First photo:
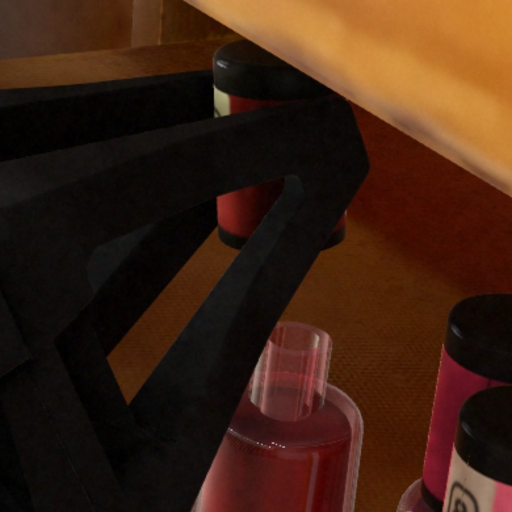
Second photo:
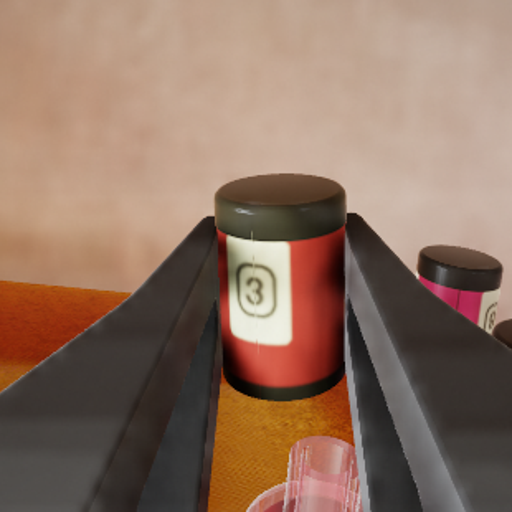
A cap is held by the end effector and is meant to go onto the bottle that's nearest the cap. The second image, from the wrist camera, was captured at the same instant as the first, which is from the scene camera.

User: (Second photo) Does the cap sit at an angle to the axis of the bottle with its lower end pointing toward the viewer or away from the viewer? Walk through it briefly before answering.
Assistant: Lower end at (284, 364)
30 mm back along its center line: (280, 198)
If it were straight, that would be at (303, 196)
The difference has a component of 3.0 px toward the viewer
At about 1.35 px/mm, that's 3.0 / 1.35 = 2.2 mm
Its rear end leans asin(2.2 / 30) = 4° that way, so its lower end points away from the viewer
Final answer: Away

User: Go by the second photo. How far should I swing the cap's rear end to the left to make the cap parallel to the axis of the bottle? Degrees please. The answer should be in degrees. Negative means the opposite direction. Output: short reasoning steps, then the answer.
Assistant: Lower end at (284, 364)
30 mm back along its center line: (280, 198)
If it were straight, that would be at (303, 196)
The difference has a component of 22.4 px to the left
At about 5.92 px/mm, that's 22.4 / 5.92 = 3.8 mm
Its rear end leans asin(3.8 / 30) = 7° that way, so its lower end points to the right
Final answer: -7

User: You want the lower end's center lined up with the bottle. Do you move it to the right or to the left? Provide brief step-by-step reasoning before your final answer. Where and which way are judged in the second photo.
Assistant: Lower end at (284, 364), bottle at (326, 457)
Gap along the axis ≈ 15.3 mm
Pushed straight on, it lands at (275, 447)
Its miss has a component of 52.4 px to the left
Scale that way ≈ 5.71 px/mm
Offset = 52.4 / 5.71 = 9.2 mm
Final answer: Right

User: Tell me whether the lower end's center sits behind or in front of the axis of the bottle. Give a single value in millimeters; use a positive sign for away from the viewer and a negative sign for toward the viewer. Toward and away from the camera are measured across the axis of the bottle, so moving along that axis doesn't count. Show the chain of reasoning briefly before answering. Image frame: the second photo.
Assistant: The second photo: lower end at (284, 364), bottle at (326, 457)
The first photo: lower end at (282, 233), bottle at (294, 338)
Let g be the gap along the axis, d the offset away from the second photo's camera, and s the offset to the right in the second photo
s ≈ -9.2 mm
In the second photo it looks 13.1 mm out along the axis: 0.84 g + 0.54 d + 0.02 s = 13.1
In the first photo it looks -4.4 mm across the axis (right is positive): 0.84 d + 0.54 s = -4.4
Solving: g = 15.4 mm, d = 0.7 mm
Final answer: 0.7
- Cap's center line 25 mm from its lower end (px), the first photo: (280, 91)
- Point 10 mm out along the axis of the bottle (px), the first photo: (301, 285)
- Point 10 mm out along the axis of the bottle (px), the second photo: (333, 403)
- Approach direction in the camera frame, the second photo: [-0.11, 0.99, 0.09]
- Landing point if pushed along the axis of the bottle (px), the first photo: (271, 314)
